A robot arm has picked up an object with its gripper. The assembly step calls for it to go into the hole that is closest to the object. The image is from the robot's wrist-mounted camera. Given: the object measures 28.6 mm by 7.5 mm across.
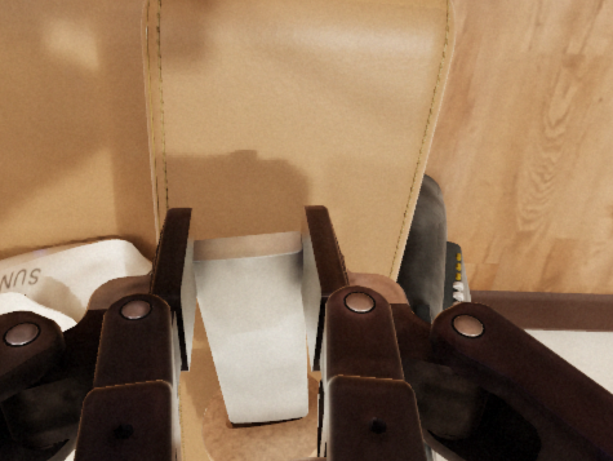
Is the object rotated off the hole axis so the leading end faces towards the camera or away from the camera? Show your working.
If it were straight, the object would be seen about 37° from end-on
It's seen about 25° from end-on
Its tail end leans 37 - 25 = 12° towards the camera, so its leading end points away from the camera
Final answer: Away
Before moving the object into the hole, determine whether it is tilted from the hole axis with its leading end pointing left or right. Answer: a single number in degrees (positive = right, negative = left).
-4
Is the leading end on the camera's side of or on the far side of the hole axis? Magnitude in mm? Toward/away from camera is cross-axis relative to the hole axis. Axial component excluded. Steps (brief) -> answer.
Leading end at [268, 411], hole at [264, 415]
Gap along the axis ≈ 4.8 mm
Pushed straight in, it lands at [271, 419]
Its miss has a component of 6.3 px towards the camera
Scale that way ≈ 2.33 px/mm
Offset = 6.3 / 2.33 = 2.7 mm
Final answer: 2.7 mm to the camera's side
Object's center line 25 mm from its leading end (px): [263, 377]
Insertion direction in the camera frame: [0.20, 0.83, 0.53]
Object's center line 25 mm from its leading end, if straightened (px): [254, 365]
